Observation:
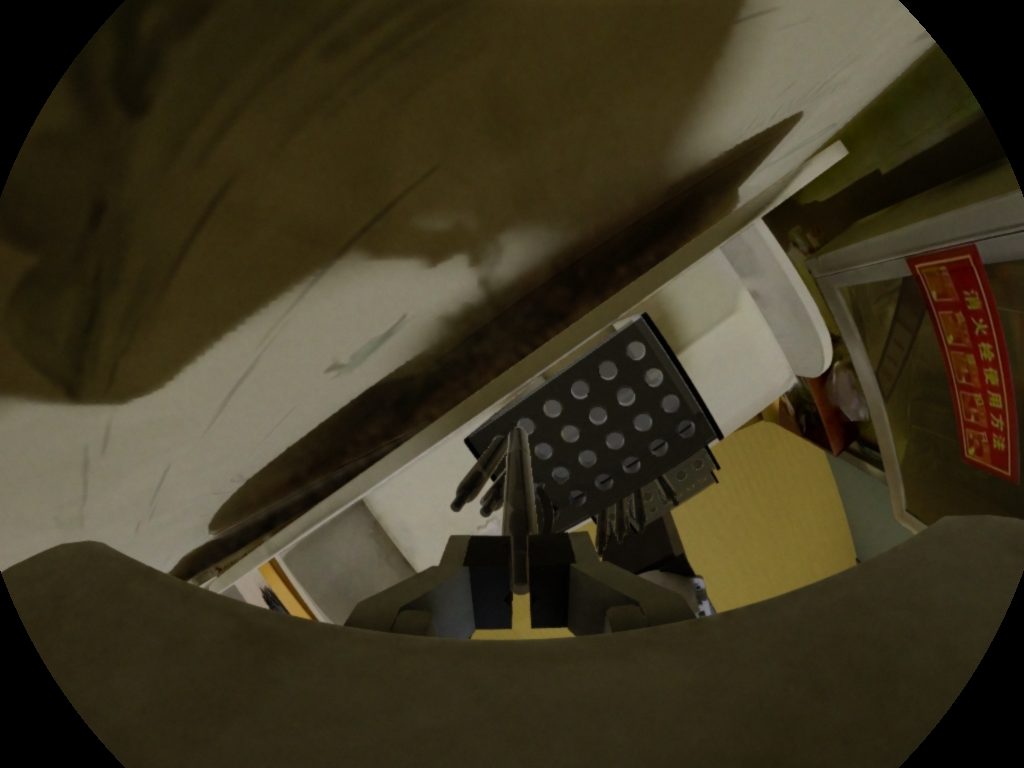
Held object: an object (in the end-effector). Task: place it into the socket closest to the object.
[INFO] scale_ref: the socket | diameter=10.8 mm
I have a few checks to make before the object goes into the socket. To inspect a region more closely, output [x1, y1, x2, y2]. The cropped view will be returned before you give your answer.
[460, 370, 560, 470]
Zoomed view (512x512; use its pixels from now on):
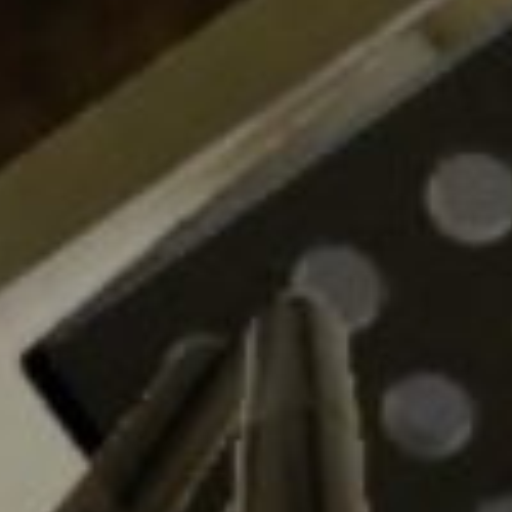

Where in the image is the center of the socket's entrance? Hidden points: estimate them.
(336, 290)

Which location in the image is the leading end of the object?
(296, 301)

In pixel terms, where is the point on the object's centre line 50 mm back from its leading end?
(299, 445)

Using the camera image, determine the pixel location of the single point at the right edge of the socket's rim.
(381, 292)

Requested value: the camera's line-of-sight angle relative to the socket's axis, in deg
17 degrees

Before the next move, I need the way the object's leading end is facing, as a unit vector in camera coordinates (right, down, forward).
[0.01, -0.14, 0.99]

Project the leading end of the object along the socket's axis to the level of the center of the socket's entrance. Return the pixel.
(323, 270)

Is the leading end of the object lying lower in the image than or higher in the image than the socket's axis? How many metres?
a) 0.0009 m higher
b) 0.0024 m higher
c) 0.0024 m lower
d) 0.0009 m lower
b

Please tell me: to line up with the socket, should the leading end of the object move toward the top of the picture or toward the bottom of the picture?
down

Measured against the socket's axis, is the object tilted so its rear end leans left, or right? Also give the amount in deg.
right, 12 degrees
